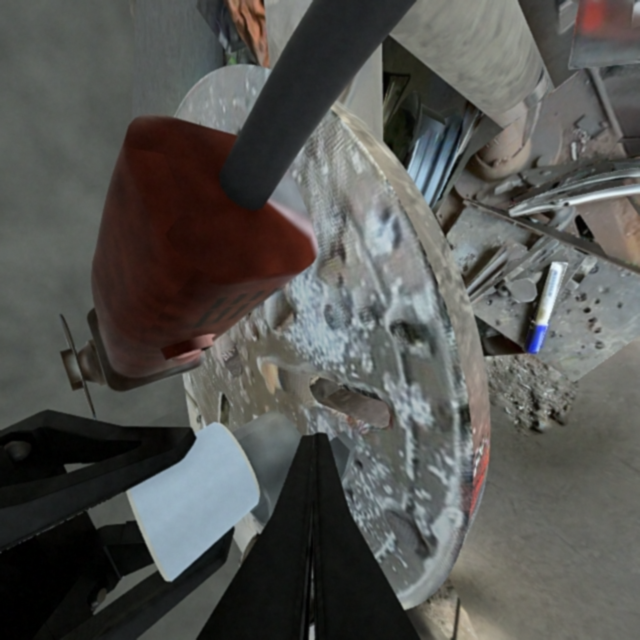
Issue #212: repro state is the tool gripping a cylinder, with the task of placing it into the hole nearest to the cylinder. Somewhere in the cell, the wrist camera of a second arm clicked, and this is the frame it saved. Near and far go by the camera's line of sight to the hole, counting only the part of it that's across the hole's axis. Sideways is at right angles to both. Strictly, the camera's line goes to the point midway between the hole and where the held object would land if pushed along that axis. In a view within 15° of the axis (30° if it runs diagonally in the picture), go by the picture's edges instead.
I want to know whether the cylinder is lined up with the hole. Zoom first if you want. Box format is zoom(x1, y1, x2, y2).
zoom(80, 360, 310, 590)
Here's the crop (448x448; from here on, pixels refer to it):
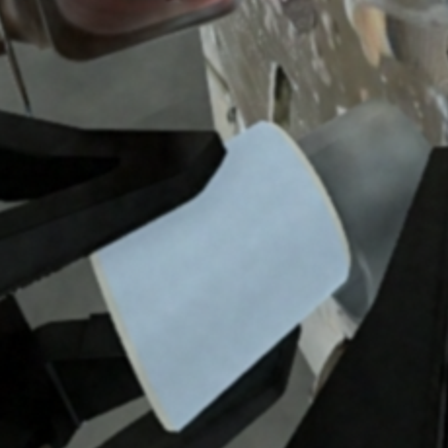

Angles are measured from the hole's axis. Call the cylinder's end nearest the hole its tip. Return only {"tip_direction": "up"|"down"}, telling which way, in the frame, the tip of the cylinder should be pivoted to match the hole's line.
{"tip_direction": "down"}

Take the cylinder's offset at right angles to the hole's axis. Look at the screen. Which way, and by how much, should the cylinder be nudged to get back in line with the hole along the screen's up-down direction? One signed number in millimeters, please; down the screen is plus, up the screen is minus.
+9 mm

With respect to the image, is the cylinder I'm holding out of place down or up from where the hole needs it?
up

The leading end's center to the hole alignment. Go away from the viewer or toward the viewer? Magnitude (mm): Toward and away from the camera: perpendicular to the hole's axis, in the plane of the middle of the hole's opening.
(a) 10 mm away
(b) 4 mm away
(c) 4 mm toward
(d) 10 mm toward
a
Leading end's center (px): (306, 194)
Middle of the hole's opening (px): (321, 235)
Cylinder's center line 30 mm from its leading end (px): (140, 314)
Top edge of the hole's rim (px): (285, 159)
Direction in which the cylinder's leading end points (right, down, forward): [0.70, -0.32, 0.64]
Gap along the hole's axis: 2 mm
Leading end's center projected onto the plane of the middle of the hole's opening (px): (313, 189)
